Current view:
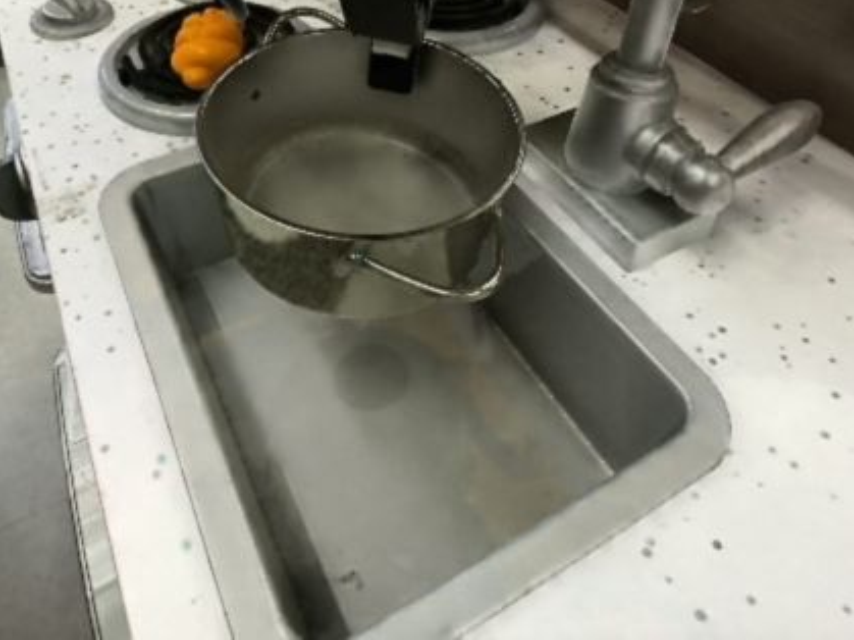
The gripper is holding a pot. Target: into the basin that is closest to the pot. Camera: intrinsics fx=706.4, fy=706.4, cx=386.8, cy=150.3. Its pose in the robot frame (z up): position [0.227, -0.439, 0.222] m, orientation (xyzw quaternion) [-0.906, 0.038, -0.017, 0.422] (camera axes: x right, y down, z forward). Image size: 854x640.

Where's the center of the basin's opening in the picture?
(370,283)
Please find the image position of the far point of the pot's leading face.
(355,143)
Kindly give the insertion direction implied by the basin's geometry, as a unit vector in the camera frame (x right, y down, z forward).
[0.00, 0.77, 0.64]
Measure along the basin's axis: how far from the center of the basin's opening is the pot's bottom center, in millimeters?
7 mm
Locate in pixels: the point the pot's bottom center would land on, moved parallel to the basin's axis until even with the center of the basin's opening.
(357,230)
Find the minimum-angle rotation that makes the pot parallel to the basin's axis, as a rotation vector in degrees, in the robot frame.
[-3, -4, 0]
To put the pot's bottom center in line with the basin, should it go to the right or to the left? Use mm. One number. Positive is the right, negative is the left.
5
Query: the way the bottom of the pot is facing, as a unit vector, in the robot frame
[-0.06, 0.05, -1.00]
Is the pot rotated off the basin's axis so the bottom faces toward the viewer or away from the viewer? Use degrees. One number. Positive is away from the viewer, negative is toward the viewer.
3
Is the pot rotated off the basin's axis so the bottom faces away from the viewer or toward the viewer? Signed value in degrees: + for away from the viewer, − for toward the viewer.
3
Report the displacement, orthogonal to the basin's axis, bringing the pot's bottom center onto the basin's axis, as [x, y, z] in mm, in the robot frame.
[3.8, -31.6, 0.0]
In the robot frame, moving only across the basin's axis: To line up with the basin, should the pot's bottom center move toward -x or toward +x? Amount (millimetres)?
+x, 4 mm
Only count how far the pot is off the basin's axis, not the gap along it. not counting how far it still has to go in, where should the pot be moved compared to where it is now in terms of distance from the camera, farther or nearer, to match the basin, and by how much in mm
nearer, 31 mm
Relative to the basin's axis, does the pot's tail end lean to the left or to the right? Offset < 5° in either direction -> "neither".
neither
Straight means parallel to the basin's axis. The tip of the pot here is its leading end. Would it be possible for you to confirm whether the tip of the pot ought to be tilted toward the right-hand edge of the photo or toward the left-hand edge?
It ought to be tilted toward the right-hand edge.
